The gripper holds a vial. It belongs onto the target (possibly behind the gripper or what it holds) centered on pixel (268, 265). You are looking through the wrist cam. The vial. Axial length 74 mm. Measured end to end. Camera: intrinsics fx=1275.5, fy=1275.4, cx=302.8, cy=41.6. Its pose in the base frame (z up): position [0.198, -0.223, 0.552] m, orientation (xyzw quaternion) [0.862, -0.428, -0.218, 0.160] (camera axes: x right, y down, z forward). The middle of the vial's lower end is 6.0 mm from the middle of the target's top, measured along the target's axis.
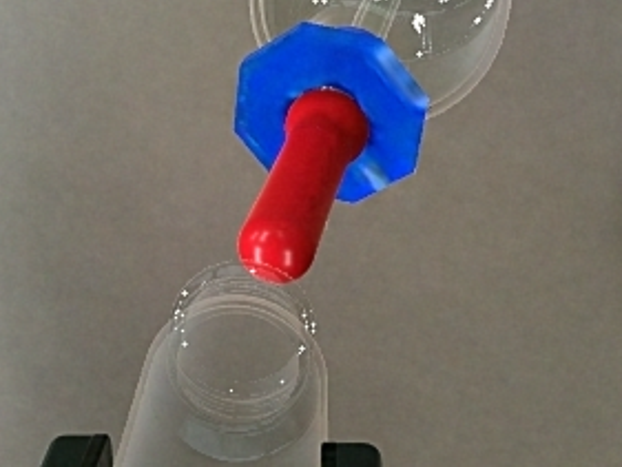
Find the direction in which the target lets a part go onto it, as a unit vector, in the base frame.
[0.00, 0.00, -1.00]
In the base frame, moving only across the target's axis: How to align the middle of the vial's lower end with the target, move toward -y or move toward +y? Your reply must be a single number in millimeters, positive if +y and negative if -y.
2
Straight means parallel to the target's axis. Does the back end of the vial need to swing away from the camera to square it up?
Yes
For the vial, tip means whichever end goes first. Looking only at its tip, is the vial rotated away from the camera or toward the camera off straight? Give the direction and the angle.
Away from the camera, 20°
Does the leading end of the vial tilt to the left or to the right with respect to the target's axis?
Left
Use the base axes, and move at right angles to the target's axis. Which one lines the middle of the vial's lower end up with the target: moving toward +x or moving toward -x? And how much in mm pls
+x, 8 mm
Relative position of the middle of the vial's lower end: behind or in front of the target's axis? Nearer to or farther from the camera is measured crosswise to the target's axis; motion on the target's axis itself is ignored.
Behind
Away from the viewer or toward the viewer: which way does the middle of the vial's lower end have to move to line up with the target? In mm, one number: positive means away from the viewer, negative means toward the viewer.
-8
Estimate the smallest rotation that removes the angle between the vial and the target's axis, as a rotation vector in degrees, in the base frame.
[-1, -20, 0]
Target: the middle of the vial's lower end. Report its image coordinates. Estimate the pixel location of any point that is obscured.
(243, 326)
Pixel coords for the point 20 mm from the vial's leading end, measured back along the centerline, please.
(234, 387)
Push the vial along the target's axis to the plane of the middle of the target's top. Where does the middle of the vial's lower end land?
(253, 302)
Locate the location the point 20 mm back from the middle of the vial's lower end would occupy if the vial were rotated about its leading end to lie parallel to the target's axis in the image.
(204, 417)
